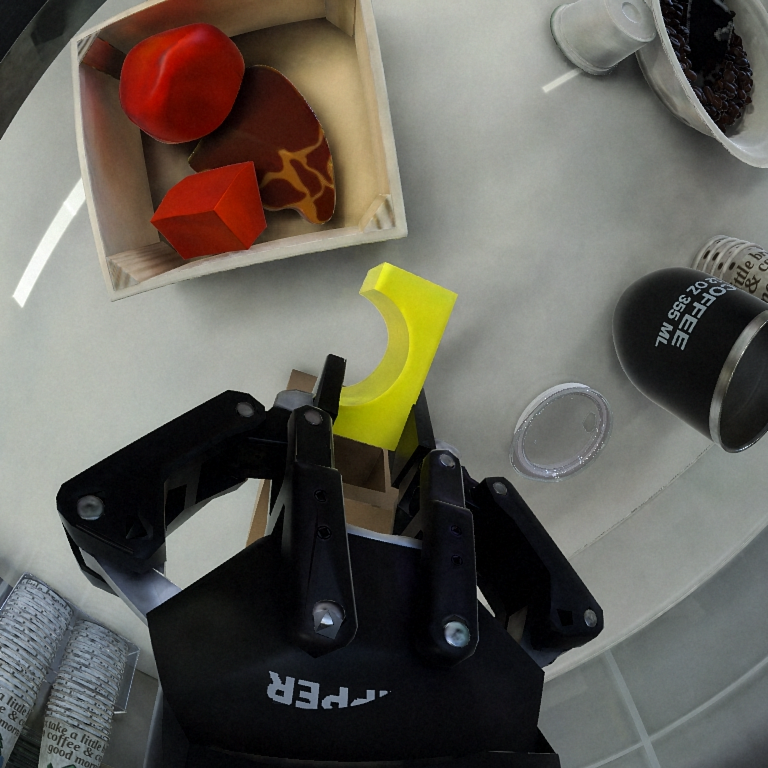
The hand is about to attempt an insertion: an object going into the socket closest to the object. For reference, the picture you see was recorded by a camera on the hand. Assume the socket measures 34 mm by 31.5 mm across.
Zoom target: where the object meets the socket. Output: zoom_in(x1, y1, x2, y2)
zoom_in(170, 190, 500, 520)
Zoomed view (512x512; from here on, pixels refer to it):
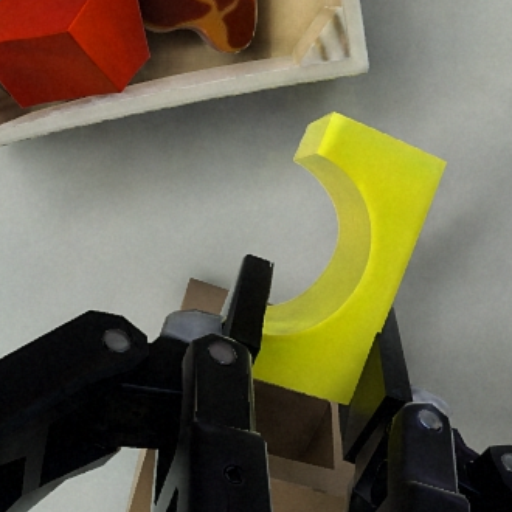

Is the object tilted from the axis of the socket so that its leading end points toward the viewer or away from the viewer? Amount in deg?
17° toward

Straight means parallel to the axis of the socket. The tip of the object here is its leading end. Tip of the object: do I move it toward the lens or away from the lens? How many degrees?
Away from the lens, 17°

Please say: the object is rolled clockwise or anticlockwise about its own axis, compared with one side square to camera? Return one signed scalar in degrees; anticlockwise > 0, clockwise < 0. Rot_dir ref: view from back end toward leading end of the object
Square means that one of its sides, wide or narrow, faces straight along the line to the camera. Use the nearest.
14

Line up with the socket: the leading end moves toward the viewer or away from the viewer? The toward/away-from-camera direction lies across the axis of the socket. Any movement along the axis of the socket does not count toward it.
Away

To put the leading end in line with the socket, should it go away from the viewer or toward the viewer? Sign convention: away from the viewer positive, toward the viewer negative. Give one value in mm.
13.0
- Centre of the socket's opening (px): (285, 421)
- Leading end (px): (287, 372)
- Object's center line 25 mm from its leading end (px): (323, 279)
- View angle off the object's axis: 78°
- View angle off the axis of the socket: 56°
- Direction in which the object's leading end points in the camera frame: [-0.37, 0.93, 0.08]

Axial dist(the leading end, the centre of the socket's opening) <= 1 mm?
No
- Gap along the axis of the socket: 22.3 mm
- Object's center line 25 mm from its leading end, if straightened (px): (324, 287)
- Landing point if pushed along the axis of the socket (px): (258, 438)
